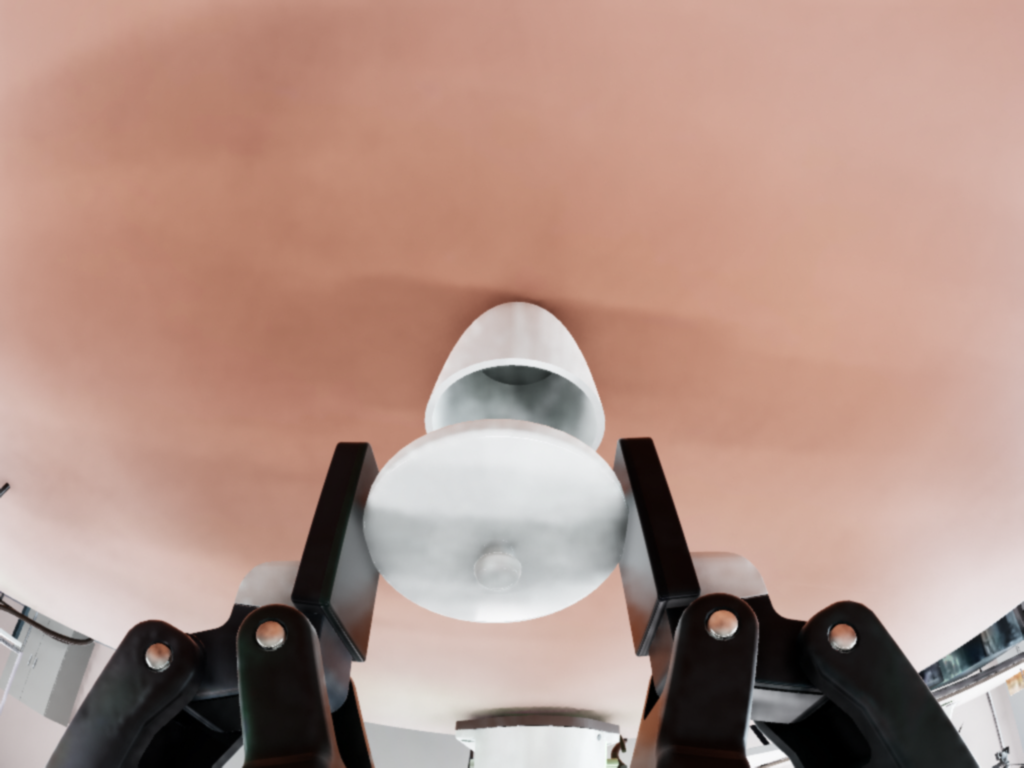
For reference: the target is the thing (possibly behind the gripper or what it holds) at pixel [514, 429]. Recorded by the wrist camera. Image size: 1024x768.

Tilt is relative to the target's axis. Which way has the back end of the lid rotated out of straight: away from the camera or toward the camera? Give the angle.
Toward the camera, 14°

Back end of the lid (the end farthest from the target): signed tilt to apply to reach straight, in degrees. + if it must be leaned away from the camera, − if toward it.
14°

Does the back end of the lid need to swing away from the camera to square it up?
Yes

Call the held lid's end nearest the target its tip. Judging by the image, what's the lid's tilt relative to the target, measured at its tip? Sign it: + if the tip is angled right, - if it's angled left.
-4°

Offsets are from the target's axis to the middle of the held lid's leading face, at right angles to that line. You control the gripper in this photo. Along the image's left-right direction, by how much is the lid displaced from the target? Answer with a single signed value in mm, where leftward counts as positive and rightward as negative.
+2.9 mm

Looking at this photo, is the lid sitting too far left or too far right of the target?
It's sitting too far left.

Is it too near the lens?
Yes

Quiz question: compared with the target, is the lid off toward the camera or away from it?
Toward it

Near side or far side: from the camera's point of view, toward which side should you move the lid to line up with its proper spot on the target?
Far side
